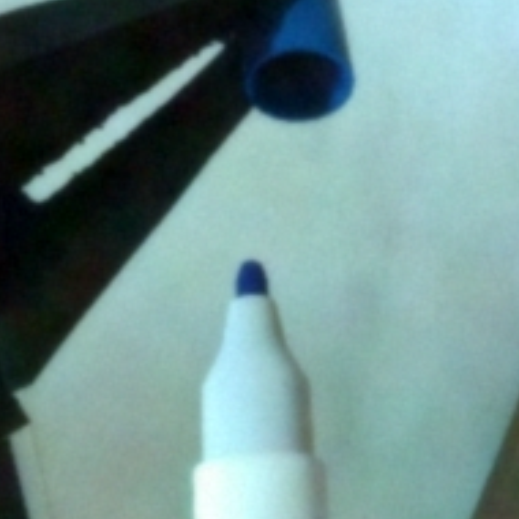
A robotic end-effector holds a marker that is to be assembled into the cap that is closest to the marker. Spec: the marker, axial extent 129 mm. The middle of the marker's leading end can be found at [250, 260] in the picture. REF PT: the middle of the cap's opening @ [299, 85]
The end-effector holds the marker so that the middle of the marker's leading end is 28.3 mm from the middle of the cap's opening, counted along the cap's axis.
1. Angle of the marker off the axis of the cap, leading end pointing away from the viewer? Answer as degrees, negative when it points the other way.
-7.4

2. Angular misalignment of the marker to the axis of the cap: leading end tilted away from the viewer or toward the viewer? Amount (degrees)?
7.4° toward

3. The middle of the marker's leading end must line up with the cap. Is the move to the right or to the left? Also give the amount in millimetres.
8 mm right

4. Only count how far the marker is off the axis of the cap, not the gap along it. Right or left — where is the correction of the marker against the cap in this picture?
Right

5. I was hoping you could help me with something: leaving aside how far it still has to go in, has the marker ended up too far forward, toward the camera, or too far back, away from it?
back

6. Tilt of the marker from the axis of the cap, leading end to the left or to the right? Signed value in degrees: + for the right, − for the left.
0.4
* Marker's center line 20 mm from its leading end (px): [257, 407]
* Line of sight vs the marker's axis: 61.0°
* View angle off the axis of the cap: 42.0°
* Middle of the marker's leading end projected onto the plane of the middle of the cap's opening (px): [243, 108]
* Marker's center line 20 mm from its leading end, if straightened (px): [256, 398]
